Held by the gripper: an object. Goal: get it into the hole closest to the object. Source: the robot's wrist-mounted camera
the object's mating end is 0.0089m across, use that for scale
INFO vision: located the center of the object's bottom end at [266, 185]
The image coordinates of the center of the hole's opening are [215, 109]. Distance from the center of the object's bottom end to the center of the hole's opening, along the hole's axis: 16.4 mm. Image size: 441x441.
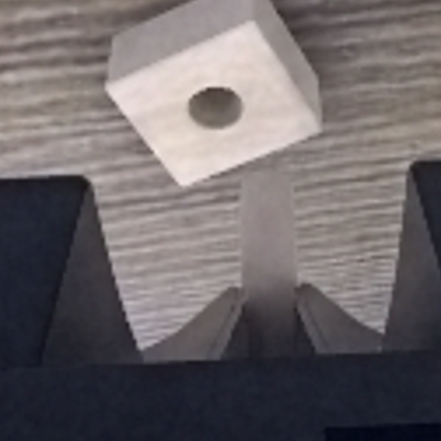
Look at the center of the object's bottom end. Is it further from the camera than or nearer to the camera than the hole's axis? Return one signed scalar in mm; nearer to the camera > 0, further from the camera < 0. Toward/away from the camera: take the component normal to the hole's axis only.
-2.3
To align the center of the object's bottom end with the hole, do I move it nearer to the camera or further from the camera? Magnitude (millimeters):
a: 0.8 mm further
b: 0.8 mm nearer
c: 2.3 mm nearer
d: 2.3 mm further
c
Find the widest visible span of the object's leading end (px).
53 px
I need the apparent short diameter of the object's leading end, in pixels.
37 px
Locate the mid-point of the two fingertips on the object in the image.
[267, 309]
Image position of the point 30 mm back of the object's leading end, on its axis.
[269, 344]
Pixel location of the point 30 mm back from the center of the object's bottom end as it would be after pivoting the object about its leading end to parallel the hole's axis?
[274, 341]
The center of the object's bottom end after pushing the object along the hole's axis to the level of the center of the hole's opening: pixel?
[262, 118]
